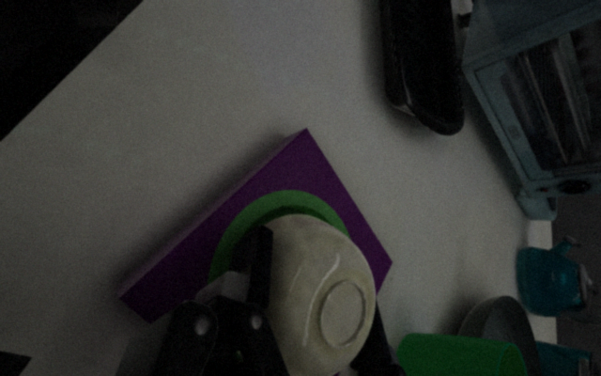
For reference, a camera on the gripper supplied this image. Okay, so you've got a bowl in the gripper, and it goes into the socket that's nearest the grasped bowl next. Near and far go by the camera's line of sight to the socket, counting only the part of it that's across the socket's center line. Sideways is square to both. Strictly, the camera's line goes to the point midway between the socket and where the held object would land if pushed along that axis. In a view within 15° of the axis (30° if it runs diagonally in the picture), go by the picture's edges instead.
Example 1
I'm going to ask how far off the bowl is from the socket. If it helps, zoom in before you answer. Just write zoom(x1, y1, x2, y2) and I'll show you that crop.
zoom(130, 126, 380, 376)
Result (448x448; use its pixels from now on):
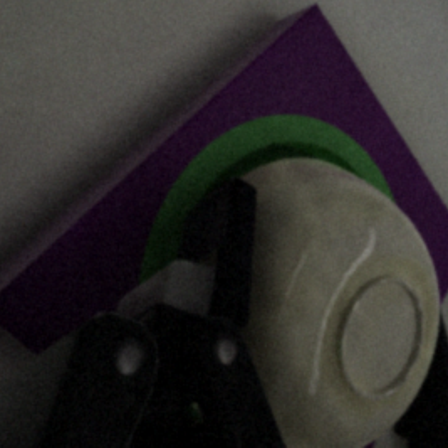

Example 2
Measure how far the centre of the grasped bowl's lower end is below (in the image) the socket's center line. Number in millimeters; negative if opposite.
4.7

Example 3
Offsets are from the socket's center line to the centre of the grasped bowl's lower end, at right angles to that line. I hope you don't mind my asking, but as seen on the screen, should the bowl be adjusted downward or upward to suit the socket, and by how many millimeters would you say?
Upward, 4.7 mm

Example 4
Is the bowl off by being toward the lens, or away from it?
Toward the lens, 4.2 mm.

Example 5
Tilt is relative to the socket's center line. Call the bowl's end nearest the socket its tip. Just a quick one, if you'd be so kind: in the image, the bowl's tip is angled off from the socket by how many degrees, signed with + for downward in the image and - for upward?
-6°

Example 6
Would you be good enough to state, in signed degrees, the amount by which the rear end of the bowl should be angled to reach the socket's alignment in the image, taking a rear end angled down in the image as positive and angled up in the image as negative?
-6°

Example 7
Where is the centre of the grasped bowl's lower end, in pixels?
x=297, y=292

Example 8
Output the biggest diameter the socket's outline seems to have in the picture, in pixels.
290 px

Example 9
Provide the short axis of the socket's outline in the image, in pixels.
216 px

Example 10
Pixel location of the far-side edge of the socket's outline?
x=389, y=300

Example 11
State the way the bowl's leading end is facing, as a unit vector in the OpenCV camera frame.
[-0.59, 0.03, 0.81]

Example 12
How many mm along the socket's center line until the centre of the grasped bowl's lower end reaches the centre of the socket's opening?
5.6 mm
